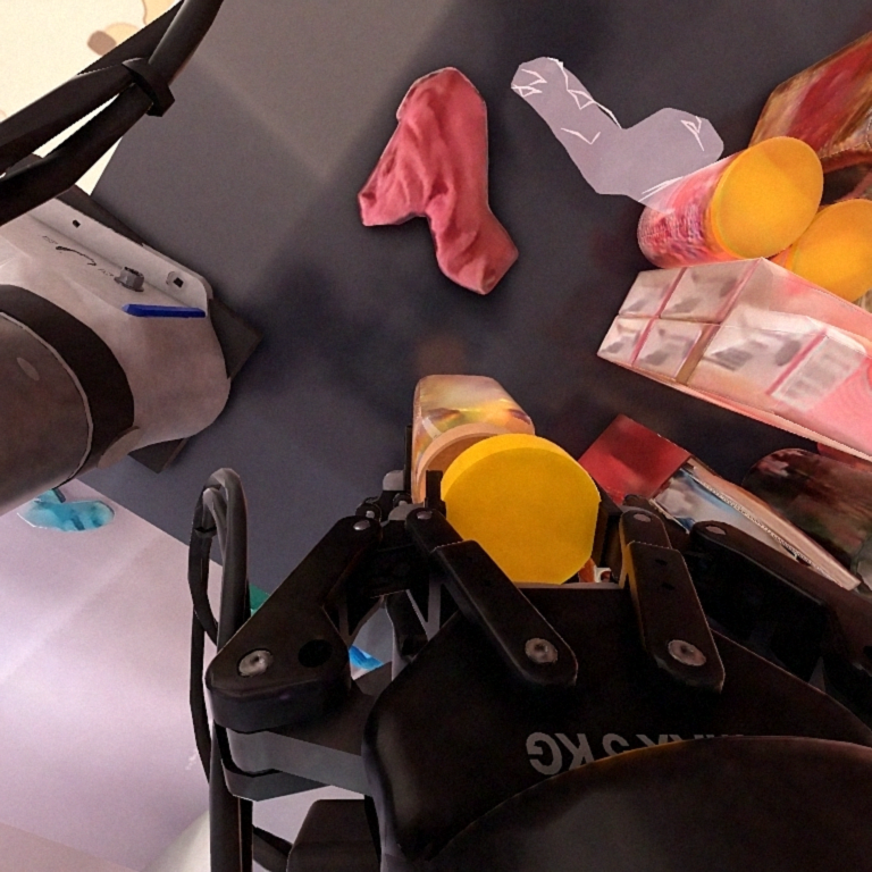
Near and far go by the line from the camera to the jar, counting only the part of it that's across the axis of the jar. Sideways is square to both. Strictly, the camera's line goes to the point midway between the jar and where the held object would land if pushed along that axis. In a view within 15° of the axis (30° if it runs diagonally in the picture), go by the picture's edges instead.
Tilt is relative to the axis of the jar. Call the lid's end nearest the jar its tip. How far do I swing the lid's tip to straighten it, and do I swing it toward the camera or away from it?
4°, toward the camera
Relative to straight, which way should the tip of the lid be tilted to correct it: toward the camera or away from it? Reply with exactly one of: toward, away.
toward
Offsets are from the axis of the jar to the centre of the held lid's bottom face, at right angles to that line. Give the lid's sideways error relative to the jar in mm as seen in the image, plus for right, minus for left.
+10 mm
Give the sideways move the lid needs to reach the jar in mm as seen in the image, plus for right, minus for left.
-10 mm
